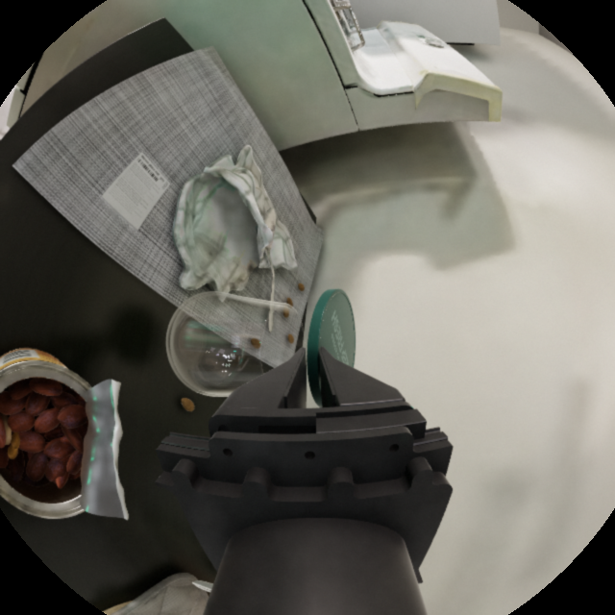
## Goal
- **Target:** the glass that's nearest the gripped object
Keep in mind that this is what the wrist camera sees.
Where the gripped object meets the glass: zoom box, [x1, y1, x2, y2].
[210, 220, 390, 400]
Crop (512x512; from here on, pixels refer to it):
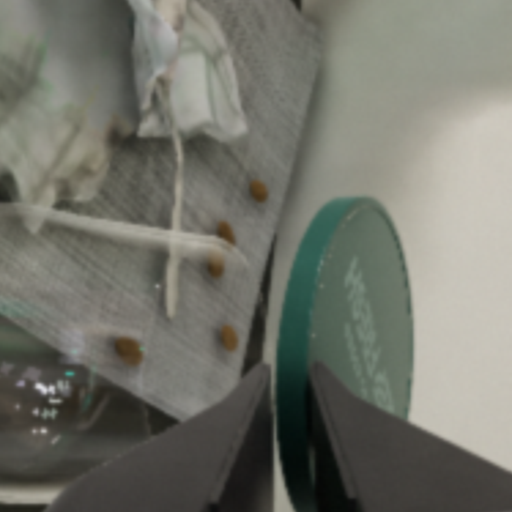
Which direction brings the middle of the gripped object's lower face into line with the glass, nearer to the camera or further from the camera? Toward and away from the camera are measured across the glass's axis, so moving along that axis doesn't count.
Nearer
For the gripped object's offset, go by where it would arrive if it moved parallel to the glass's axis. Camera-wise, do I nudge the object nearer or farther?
nearer
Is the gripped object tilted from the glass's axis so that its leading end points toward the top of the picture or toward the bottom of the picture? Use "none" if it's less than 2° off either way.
none
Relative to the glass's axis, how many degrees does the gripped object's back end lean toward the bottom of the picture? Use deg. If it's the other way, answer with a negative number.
1
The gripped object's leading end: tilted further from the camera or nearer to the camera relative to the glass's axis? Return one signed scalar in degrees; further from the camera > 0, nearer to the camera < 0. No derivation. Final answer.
1
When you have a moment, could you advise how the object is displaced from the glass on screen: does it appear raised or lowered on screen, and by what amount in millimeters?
Raised, 2.6 mm
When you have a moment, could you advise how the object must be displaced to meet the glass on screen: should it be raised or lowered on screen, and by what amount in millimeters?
Lowered, 2.6 mm
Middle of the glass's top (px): (216, 372)
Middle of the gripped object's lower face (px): (346, 368)
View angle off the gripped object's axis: 71°
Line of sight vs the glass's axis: 62°
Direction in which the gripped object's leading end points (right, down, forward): [-0.91, 0.01, 0.42]
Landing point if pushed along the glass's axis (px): (237, 363)
